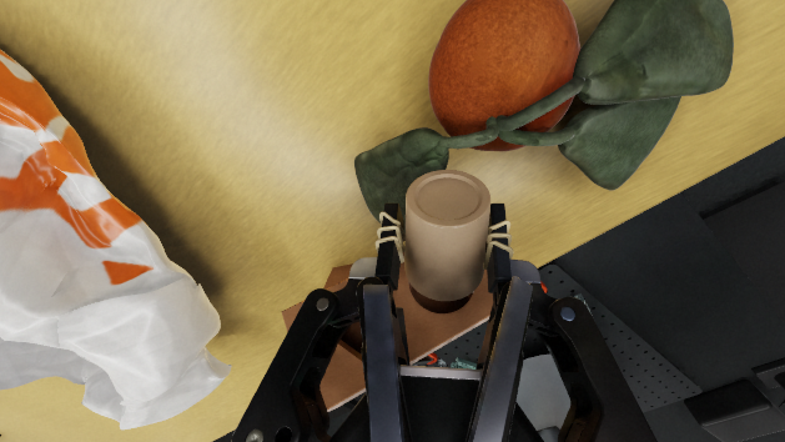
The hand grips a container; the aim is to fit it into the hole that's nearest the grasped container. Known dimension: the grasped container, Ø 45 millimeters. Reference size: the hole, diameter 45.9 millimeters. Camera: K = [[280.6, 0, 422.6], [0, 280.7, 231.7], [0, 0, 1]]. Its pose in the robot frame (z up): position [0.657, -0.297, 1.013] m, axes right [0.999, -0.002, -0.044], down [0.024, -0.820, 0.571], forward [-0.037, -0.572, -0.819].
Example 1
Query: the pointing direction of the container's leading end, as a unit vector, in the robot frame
[0.01, -0.97, -0.26]

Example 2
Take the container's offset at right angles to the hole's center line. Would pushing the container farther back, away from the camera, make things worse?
No

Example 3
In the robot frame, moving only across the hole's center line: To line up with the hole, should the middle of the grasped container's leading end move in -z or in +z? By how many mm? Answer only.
-z, 1.7 mm

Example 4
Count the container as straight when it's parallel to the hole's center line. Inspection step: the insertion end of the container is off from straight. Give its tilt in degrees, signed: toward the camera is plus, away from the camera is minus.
14.2°

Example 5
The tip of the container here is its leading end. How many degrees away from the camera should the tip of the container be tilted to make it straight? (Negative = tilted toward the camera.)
14.2°

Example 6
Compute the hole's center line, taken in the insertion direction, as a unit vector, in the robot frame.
[0.00, -0.87, -0.49]

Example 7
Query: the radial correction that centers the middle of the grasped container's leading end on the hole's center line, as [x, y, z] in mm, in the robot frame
[0.0, 0.9, -1.7]

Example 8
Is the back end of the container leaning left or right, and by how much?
Left, 2.5°

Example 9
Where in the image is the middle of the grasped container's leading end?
[444, 265]

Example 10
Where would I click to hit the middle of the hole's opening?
[441, 279]

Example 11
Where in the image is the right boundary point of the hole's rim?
[475, 284]

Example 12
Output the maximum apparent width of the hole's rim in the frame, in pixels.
67 px

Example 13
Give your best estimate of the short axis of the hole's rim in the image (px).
64 px

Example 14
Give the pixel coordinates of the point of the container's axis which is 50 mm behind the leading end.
[447, 201]

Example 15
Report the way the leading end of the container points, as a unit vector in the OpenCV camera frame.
[0.03, 0.64, 0.76]

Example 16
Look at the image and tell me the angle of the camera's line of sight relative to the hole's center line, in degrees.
16.3°

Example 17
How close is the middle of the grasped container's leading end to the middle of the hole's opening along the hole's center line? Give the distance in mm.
Hard to tell from this far: probably 25 to 46 mm. A closer look would help.

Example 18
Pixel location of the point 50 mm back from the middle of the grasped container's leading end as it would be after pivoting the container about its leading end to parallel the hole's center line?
[449, 225]

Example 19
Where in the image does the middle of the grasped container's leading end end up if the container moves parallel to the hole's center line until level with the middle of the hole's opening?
[441, 282]
